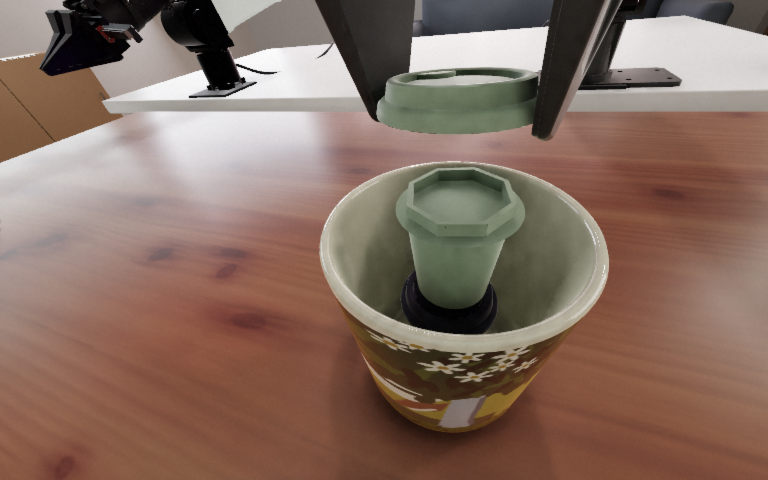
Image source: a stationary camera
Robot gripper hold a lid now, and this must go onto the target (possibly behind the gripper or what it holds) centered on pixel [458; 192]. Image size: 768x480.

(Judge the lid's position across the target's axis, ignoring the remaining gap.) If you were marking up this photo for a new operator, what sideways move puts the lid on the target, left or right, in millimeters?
Right, 2.0 mm

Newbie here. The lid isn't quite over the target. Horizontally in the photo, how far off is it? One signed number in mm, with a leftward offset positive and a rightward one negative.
+2.0 mm

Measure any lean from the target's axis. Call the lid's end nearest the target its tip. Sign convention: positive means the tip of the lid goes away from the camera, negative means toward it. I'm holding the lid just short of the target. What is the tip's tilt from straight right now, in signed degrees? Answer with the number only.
-6
